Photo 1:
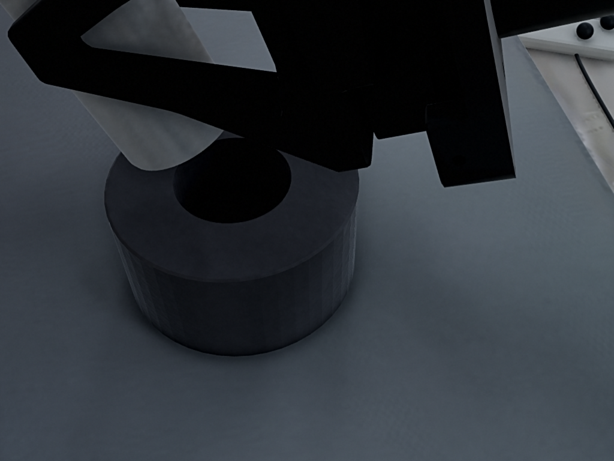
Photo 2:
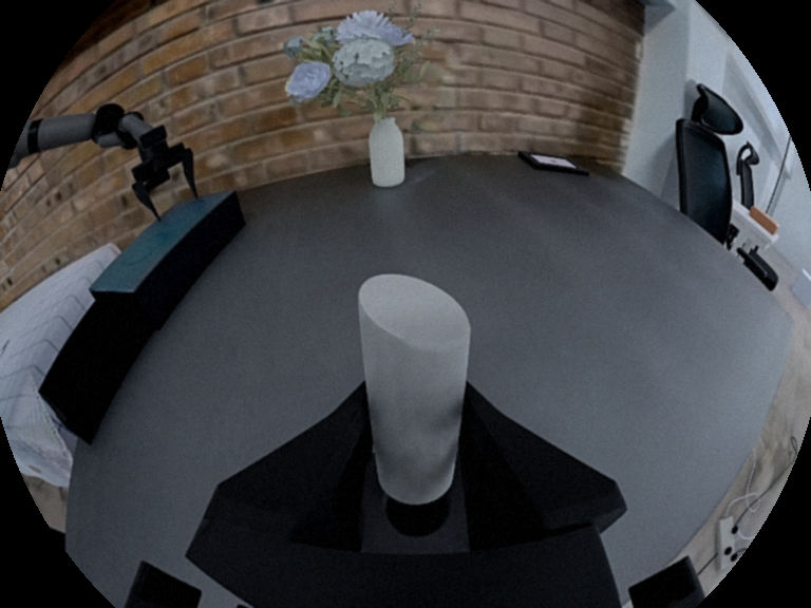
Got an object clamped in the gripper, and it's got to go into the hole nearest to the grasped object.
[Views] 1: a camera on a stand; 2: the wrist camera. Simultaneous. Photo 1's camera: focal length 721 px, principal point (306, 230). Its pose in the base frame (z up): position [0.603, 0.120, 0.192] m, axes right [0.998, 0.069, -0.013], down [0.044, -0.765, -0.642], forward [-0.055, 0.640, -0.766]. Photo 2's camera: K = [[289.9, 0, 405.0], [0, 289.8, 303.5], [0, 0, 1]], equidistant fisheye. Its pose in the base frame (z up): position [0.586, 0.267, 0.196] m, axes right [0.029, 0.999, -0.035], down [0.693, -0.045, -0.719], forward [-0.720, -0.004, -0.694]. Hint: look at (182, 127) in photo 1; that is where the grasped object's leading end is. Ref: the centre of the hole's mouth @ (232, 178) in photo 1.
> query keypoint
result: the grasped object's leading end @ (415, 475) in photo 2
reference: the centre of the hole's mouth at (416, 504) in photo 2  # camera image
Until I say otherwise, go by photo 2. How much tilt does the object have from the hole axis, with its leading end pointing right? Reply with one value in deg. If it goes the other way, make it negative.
-1
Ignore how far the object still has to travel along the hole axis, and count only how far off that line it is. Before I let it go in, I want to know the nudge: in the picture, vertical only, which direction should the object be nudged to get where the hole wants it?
Down
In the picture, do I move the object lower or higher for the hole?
Move it lower in the picture.
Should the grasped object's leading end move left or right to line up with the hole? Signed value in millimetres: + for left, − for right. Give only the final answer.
-0.2
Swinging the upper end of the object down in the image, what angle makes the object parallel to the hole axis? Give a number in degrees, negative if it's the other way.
23
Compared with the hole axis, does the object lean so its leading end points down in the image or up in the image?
Down
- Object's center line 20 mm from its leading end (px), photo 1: (141, 71)
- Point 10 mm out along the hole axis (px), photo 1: (229, 153)
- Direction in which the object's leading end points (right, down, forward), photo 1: [0.40, 0.63, 0.67]
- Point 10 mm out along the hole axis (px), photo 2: (416, 502)
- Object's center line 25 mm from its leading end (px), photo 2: (415, 440)
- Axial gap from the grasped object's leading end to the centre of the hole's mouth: 19.2 mm
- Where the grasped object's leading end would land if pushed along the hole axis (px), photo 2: (415, 482)
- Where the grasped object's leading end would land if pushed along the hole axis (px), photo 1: (191, 176)
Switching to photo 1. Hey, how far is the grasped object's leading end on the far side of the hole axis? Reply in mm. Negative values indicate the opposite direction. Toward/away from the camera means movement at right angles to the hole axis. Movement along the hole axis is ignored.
3.4
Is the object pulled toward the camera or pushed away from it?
pushed
